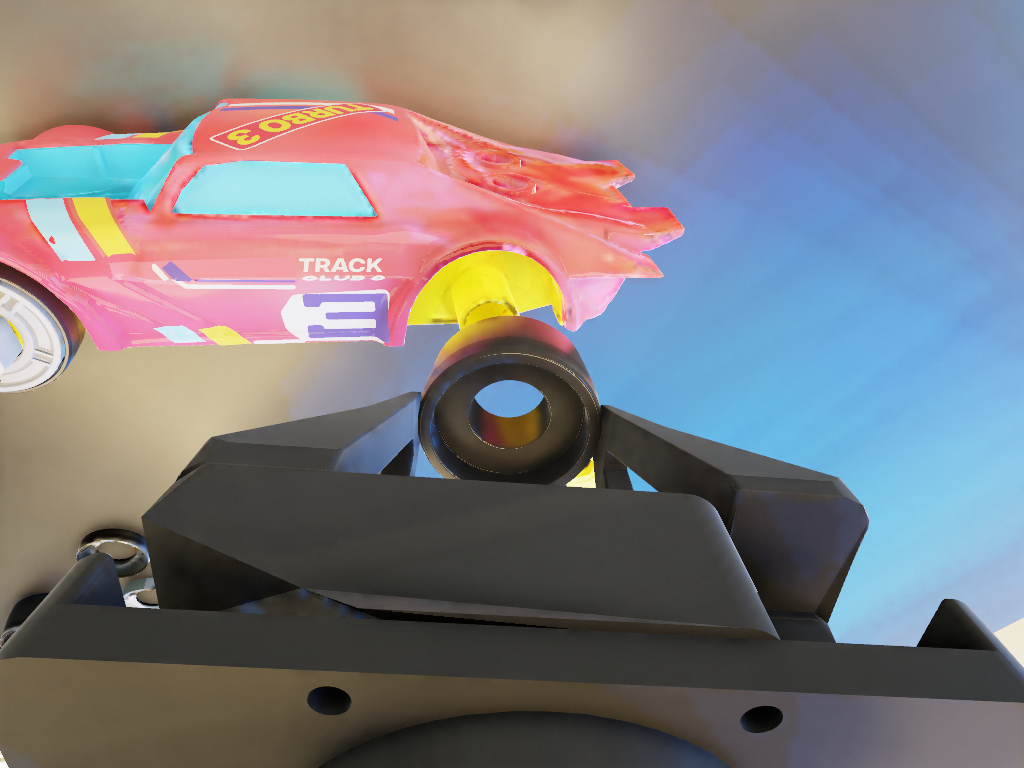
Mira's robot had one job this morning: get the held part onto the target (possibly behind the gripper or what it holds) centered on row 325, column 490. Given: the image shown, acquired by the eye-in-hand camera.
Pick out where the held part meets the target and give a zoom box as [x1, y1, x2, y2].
[410, 260, 630, 480]
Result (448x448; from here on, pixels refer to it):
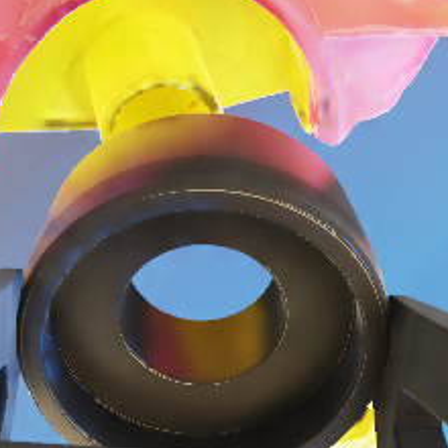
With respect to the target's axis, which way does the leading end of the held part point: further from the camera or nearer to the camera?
further
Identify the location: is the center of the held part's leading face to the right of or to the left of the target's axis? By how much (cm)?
0.01 cm right
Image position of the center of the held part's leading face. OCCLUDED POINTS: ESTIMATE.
[201, 255]
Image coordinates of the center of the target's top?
[163, 132]
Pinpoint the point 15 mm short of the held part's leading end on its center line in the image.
[202, 315]
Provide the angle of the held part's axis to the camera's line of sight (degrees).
31
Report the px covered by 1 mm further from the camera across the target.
5.2
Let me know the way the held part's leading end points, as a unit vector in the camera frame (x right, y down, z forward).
[-0.01, -0.51, 0.86]
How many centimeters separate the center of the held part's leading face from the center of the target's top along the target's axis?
3.19 cm
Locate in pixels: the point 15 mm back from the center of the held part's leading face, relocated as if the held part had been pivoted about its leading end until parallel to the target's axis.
[223, 326]
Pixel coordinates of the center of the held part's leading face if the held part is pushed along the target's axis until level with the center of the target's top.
[164, 132]
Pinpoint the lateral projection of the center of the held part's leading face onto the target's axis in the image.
[201, 255]
